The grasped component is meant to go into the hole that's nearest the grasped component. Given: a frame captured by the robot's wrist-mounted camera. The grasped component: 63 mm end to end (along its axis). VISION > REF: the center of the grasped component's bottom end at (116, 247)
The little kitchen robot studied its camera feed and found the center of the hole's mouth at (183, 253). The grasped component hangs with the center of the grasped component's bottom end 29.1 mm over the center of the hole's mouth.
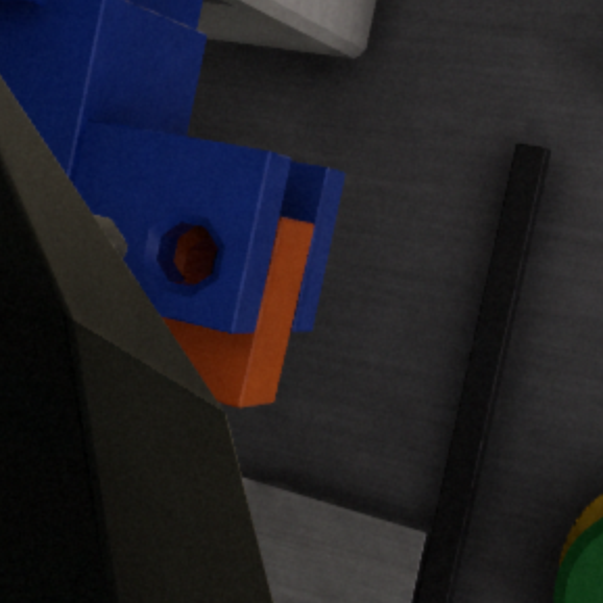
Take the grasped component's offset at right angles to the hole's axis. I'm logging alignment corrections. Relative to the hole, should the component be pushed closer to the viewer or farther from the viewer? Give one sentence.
It should be pushed farther from the viewer.
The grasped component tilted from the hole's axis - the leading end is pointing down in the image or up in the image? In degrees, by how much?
0 deg
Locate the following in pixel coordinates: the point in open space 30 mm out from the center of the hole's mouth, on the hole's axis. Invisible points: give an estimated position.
(75, 243)
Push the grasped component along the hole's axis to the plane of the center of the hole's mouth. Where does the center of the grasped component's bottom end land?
(217, 257)
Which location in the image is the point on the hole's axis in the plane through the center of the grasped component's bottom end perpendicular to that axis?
(78, 243)
